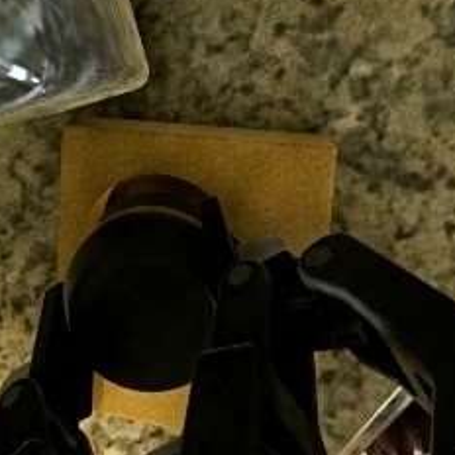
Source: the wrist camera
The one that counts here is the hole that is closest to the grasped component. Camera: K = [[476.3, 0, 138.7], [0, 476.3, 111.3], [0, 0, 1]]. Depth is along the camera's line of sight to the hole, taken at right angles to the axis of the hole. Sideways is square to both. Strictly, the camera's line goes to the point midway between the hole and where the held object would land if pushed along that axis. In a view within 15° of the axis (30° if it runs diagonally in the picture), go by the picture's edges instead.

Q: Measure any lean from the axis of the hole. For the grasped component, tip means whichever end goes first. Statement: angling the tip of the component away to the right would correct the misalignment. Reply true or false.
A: true
